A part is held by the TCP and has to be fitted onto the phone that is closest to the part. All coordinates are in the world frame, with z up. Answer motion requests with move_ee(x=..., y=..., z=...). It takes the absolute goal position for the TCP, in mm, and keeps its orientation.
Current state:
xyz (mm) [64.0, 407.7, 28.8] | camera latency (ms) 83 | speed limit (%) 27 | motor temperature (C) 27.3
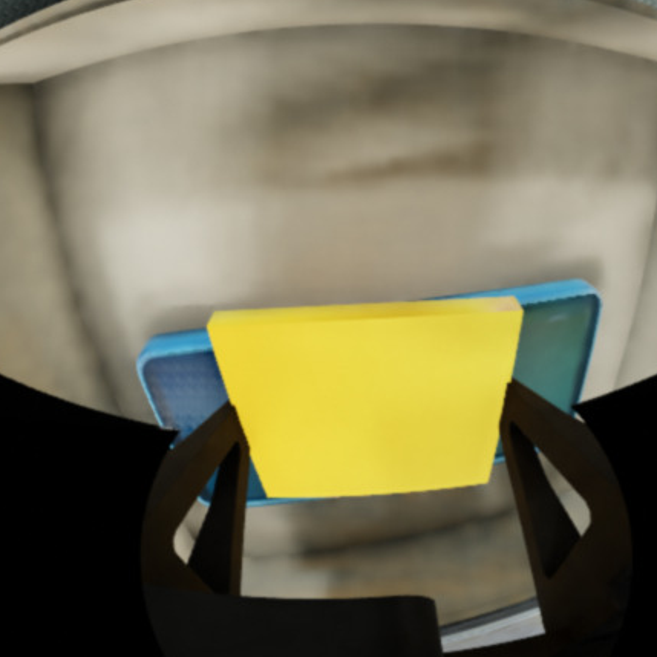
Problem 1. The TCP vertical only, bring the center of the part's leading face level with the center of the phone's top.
move_ee(x=64.0, y=407.7, z=16.3)
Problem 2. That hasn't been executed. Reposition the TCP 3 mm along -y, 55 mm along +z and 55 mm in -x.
move_ee(x=9.0, y=404.7, z=83.8)
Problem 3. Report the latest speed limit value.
27%
